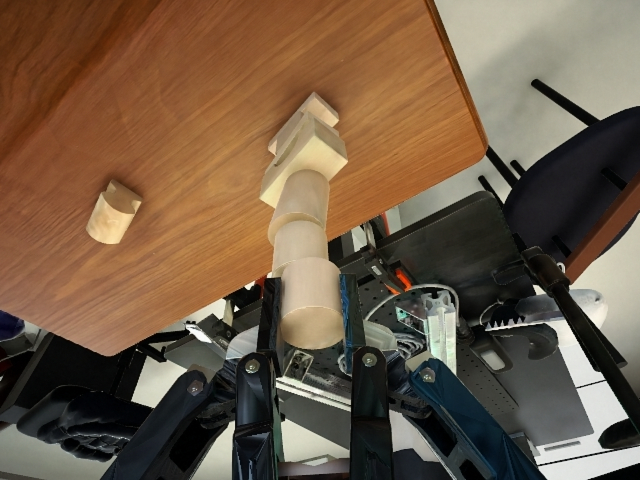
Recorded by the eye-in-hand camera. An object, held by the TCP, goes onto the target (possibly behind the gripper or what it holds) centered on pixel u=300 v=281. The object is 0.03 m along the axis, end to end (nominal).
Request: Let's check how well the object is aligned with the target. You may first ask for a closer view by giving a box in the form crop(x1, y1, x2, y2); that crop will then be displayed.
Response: crop(240, 210, 390, 360)
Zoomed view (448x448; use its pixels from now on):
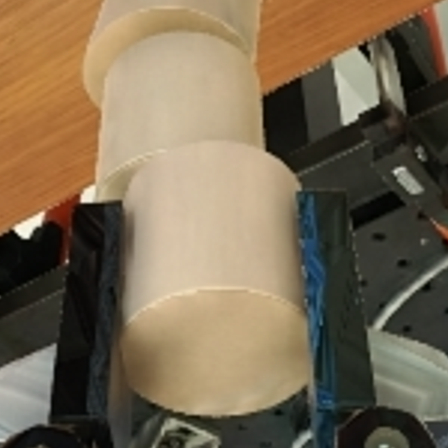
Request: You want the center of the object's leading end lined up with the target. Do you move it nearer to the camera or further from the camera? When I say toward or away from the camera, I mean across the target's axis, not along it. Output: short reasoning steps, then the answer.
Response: Leading end at (214, 205), target at (181, 213)
Gap along the axis ≈ 1.5 mm
Pushed straight on, it lands at (214, 198)
Its miss has a component of 14.5 px nearer to the camera
Scale that way ≈ 4.12 px/mm
Offset = 14.5 / 4.12 = 3.5 mm
So: Further
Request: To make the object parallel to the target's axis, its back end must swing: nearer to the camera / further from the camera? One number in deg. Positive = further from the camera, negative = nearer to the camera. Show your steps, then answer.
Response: If it were straight, the object would be seen about 48° from end-on
It's seen about 45° from end-on
Its back end leans 48 - 45 = 3° nearer to the camera, so its leading end points further from the camera
So: 3
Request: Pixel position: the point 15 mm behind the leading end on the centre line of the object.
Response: (215, 277)
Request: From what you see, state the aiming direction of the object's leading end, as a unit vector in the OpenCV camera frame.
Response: [-0.03, -0.63, 0.78]
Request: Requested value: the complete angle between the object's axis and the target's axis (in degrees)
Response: 3
